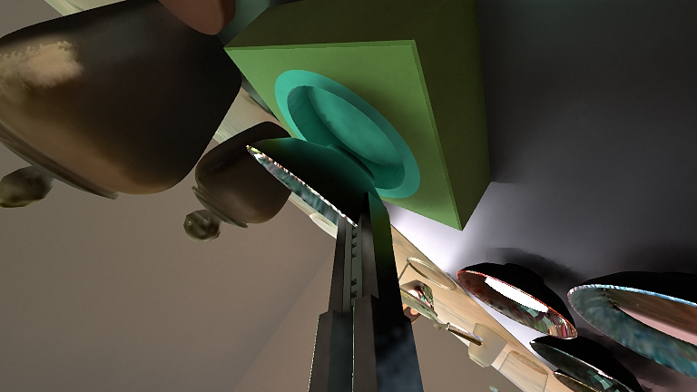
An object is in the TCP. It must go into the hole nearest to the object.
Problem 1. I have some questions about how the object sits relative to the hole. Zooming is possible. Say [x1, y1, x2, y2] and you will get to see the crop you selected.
[220, 0, 490, 270]
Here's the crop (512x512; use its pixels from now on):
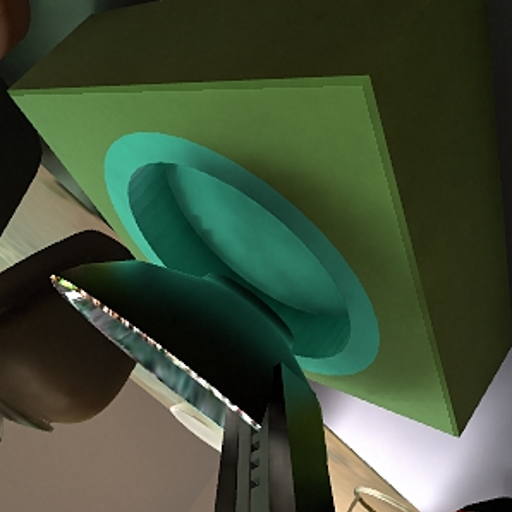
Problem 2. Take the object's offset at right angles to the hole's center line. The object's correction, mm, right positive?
-9 mm
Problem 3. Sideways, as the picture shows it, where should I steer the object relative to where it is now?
Further left
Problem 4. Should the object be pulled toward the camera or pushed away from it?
pushed
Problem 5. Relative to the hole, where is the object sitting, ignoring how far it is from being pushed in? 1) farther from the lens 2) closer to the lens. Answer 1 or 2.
2
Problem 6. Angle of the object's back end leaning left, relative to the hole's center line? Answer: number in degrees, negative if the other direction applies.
1
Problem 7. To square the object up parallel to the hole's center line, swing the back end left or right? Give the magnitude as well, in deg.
1 degree right
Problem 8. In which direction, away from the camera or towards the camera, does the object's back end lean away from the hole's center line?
Away
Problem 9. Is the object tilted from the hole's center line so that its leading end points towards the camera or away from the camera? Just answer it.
Towards
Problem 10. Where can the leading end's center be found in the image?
(250, 310)
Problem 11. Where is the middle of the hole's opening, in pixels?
(234, 273)
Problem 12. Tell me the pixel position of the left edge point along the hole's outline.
(127, 187)
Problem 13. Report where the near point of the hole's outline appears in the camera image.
(273, 215)
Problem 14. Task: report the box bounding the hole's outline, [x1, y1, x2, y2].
[128, 163, 350, 358]
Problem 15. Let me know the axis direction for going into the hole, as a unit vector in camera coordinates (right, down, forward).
[0.57, -0.77, 0.28]
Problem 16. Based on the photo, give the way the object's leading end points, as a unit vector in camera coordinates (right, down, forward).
[0.61, -0.78, 0.16]
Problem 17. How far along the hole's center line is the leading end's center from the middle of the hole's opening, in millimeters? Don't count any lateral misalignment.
7 mm
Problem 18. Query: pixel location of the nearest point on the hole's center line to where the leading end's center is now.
(219, 292)
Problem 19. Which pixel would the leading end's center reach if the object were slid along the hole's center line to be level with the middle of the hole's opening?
(265, 290)
